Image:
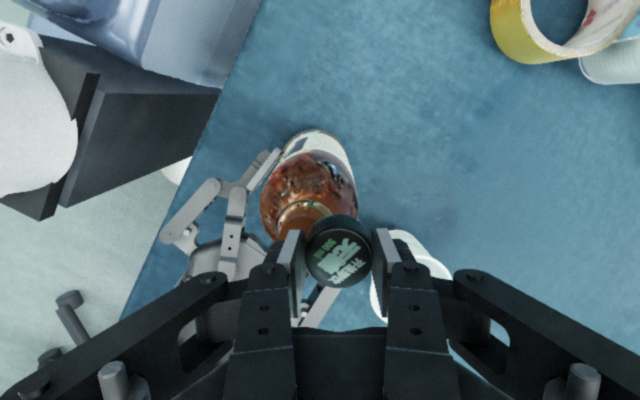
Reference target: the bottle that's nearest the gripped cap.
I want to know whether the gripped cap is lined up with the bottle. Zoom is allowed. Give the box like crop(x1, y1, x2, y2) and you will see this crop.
crop(230, 140, 430, 340)
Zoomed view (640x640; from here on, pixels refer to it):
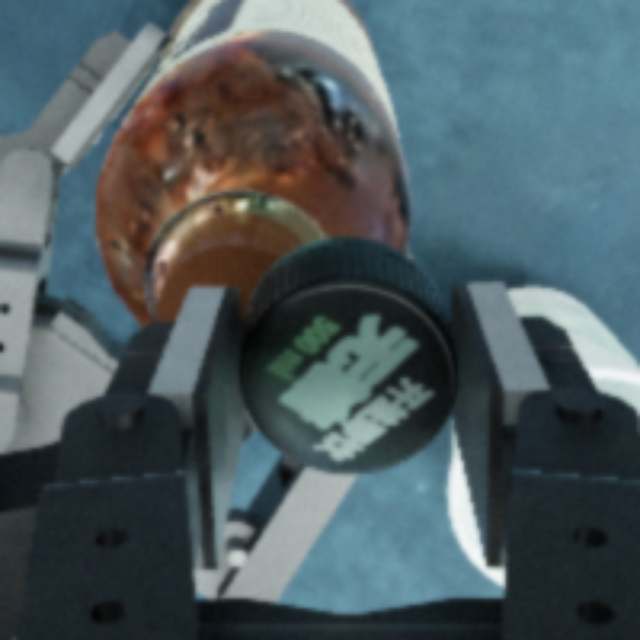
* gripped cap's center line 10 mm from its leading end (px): (346,361)
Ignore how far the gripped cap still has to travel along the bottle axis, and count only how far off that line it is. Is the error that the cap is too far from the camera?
No
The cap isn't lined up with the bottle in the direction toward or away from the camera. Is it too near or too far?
Too near
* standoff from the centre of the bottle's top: 4 mm
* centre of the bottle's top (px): (236,321)
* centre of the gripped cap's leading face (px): (345,332)
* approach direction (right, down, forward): [0.05, -0.29, 0.96]
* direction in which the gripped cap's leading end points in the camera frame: [0.05, -0.29, 0.96]
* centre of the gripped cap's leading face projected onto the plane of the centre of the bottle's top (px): (345,322)
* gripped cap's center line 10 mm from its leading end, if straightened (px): (346,361)
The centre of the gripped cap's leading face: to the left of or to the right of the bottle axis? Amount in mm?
right, 17 mm
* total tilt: 0.2°
